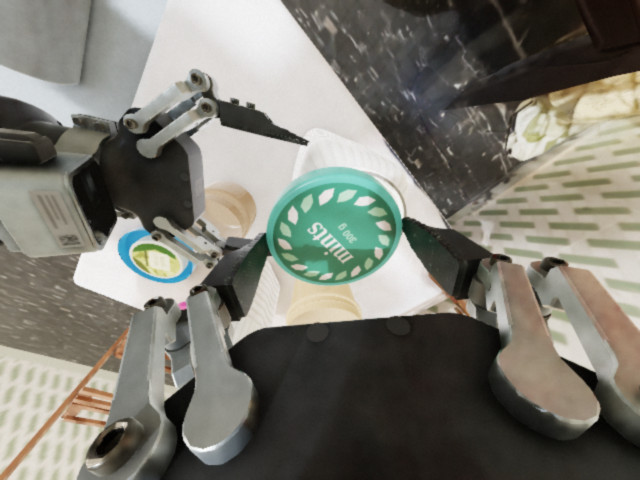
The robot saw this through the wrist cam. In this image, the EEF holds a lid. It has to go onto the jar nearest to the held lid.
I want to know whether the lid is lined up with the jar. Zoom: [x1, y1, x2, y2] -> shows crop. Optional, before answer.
[200, 80, 440, 320]
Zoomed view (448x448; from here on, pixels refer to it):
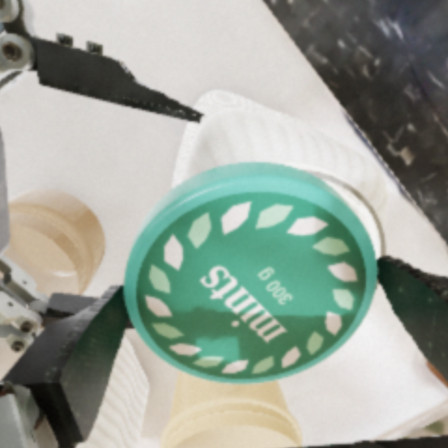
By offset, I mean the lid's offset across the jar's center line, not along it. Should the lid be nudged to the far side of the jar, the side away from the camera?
Yes
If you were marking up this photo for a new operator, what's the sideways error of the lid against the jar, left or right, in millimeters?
Left, 15 mm
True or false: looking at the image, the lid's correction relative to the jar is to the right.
True
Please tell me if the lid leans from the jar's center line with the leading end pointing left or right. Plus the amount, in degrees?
2° right
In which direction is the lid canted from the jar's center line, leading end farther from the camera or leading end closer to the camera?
Closer
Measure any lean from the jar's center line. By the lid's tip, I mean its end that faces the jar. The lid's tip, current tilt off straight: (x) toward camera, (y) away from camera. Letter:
x
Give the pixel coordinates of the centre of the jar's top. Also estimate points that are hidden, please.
(284, 274)
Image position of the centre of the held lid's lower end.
(247, 282)
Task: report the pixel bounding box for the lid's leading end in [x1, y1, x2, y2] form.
[128, 161, 366, 363]
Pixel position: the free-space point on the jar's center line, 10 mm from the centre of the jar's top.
(289, 286)
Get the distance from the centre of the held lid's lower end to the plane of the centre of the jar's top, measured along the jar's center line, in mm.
16
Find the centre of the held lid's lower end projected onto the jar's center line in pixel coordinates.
(293, 294)
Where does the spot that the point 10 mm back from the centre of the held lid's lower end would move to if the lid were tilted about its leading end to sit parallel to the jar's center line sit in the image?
(250, 296)
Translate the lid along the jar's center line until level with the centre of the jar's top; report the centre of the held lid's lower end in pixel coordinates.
(243, 262)
